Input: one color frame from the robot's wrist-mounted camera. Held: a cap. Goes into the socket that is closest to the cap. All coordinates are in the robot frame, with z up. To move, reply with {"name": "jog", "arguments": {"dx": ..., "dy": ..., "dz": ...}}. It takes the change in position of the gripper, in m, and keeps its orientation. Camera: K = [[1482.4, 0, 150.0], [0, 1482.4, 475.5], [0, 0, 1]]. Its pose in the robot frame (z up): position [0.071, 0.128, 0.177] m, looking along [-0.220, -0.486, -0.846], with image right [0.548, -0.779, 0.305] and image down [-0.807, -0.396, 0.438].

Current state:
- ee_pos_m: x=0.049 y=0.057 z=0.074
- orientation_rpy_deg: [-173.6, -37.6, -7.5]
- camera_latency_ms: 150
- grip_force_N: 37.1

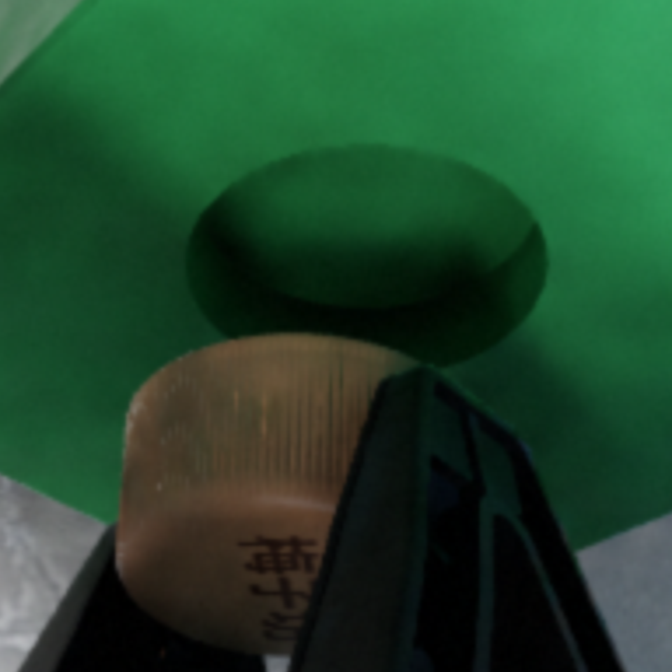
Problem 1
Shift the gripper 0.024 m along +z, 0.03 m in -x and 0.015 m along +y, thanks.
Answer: {"name": "jog", "arguments": {"dx": -0.030, "dy": 0.015, "dz": 0.024}}

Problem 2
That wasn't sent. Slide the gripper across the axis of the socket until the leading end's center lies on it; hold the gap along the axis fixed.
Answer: {"name": "jog", "arguments": {"dx": 0.005, "dy": -0.001, "dz": 0.004}}
